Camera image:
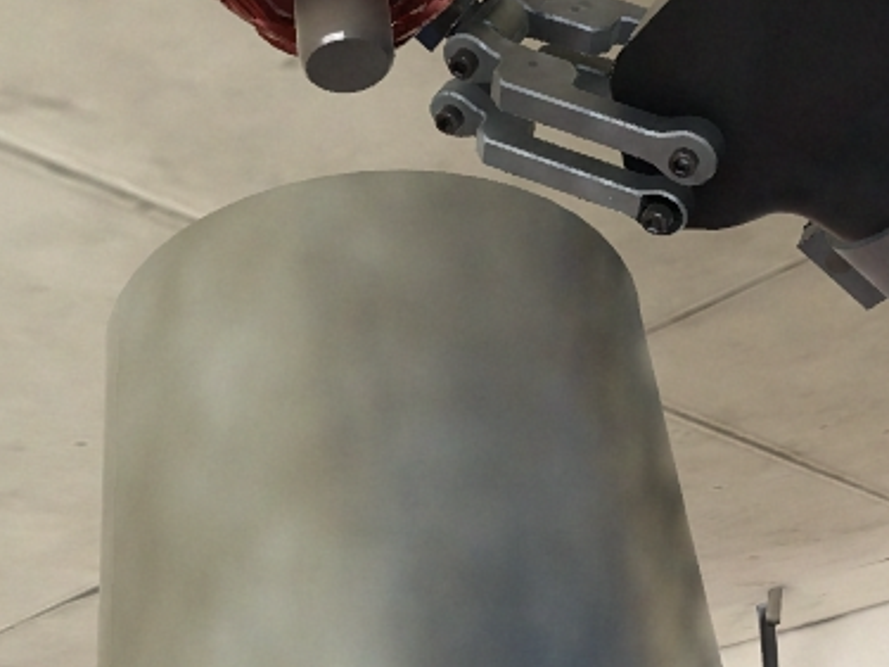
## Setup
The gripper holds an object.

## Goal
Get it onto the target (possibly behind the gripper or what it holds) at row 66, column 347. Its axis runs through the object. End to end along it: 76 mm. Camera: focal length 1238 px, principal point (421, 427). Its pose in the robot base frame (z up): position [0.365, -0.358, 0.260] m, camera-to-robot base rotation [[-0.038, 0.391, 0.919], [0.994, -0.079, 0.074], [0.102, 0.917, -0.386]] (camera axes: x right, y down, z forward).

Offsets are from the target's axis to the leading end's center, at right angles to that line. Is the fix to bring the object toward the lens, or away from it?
Toward the lens, 5 mm.
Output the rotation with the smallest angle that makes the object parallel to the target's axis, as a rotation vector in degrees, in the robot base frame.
[0, 8, 0]
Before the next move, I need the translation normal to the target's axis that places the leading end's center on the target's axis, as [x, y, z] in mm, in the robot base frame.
[-5.1, -0.3, 0.0]
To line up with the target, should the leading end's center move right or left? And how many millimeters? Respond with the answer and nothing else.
0 mm
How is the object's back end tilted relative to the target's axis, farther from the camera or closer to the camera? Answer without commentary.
Closer
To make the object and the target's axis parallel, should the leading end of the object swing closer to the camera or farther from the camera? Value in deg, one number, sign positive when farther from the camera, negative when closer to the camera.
-8
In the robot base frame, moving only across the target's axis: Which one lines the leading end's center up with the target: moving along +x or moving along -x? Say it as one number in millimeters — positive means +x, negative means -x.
-5
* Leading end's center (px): (375, 352)
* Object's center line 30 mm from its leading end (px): (400, 599)
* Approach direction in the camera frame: [-0.10, -0.92, 0.39]
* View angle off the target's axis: 51°
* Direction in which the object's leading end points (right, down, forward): [-0.10, -0.85, 0.52]
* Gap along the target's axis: 36 mm
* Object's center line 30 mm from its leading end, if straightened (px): (401, 613)
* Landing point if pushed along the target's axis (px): (350, 93)
